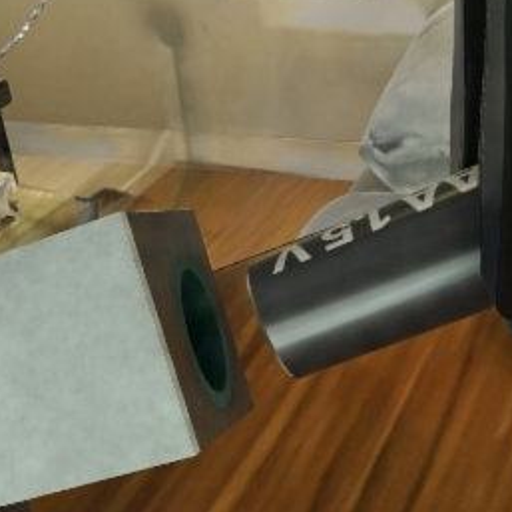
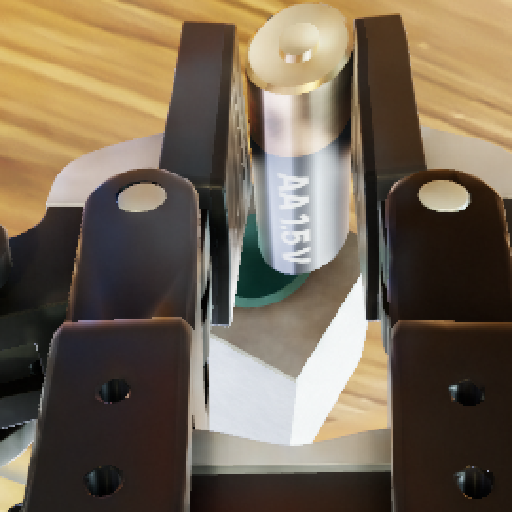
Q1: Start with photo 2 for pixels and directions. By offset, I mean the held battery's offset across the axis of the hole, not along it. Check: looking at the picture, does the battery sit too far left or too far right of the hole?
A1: Too far right
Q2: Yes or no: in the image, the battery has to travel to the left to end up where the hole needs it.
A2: Yes
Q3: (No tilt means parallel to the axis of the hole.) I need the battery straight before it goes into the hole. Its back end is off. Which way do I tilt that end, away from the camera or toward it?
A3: Away from the camera.
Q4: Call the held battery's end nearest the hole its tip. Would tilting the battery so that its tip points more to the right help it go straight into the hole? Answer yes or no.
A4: no
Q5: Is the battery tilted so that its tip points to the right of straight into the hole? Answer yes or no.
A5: yes
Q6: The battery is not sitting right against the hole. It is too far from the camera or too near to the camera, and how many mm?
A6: Too near to the camera, by 2 mm.
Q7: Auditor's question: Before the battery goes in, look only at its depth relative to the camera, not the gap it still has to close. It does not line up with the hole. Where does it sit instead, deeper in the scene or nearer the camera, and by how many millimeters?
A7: Nearer the camera, 2 mm
